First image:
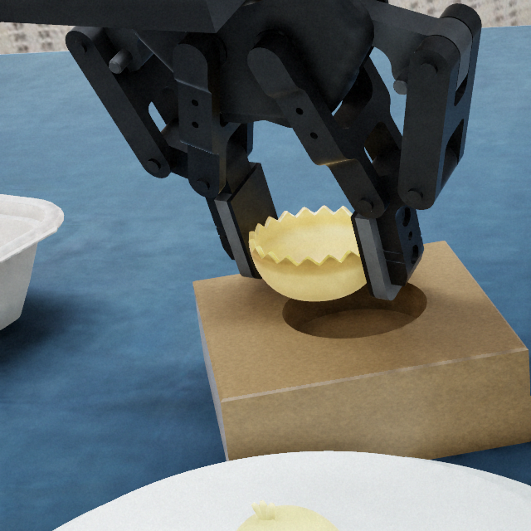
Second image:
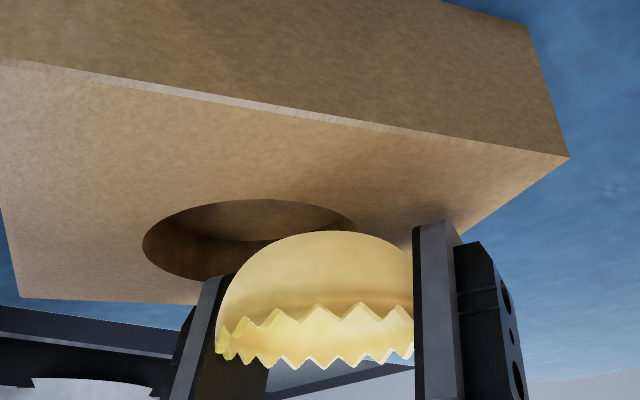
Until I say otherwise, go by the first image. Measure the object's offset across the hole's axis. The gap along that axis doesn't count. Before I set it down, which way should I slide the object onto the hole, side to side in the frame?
Right
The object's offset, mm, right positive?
-10.8 mm
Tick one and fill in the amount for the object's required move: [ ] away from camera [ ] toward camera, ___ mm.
Toward camera, 12.1 mm
